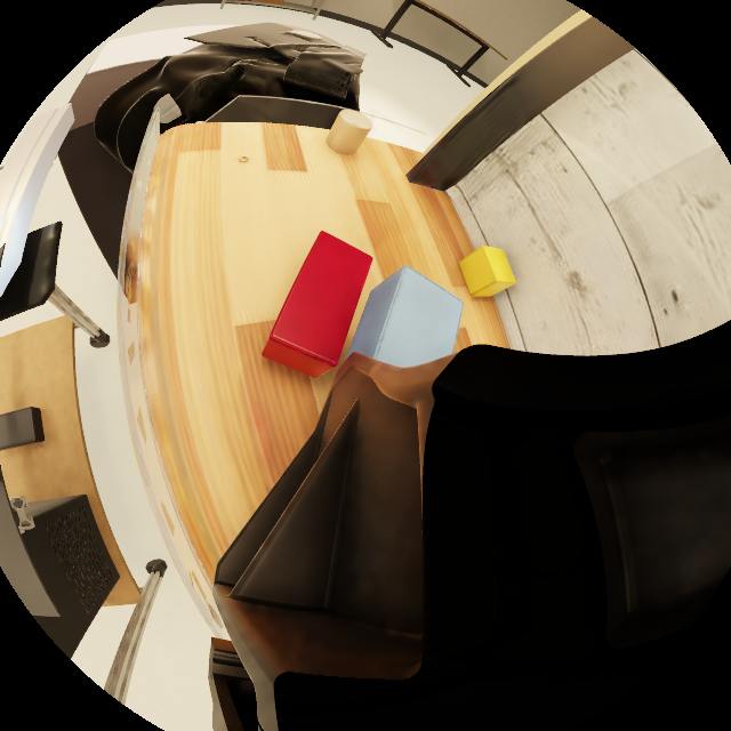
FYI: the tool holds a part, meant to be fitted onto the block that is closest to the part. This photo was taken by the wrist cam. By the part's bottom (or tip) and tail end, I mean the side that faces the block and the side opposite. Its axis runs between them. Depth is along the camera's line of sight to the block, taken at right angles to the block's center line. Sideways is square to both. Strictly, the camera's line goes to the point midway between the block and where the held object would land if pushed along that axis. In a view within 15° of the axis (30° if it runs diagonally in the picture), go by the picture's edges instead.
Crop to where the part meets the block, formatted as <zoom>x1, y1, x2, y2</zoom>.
<zoom>100, 170, 550, 620</zoom>
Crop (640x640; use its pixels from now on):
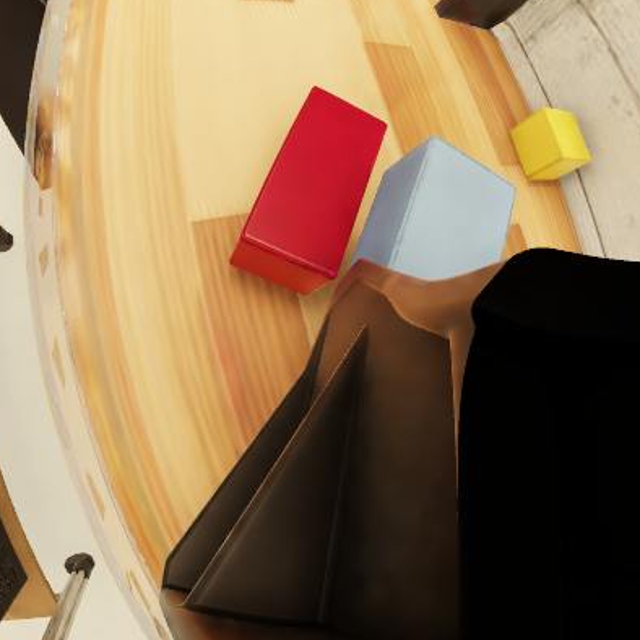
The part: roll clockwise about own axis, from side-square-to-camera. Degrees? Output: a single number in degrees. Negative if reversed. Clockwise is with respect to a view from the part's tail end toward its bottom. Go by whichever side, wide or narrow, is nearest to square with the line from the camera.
33.5
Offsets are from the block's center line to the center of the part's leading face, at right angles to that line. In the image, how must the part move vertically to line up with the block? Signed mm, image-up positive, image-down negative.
+38 mm
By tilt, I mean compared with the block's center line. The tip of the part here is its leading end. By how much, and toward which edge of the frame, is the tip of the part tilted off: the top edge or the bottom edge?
2.9° toward the top edge
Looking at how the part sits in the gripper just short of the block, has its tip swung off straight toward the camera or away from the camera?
Its tip has swung 5.6° away from the camera.
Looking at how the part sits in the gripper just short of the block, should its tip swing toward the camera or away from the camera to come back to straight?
Its tip should swing 5.6° toward the camera.
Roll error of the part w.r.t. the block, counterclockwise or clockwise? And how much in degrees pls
0.0°
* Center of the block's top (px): (323, 170)
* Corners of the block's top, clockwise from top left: (314, 82), (390, 122), (337, 280), (237, 237)
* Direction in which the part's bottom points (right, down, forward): [-0.41, 0.11, 0.91]
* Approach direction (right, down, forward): [-0.44, 0.21, 0.87]
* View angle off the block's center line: 33.2°
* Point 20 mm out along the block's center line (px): (350, 137)
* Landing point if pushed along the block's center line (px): (382, 287)
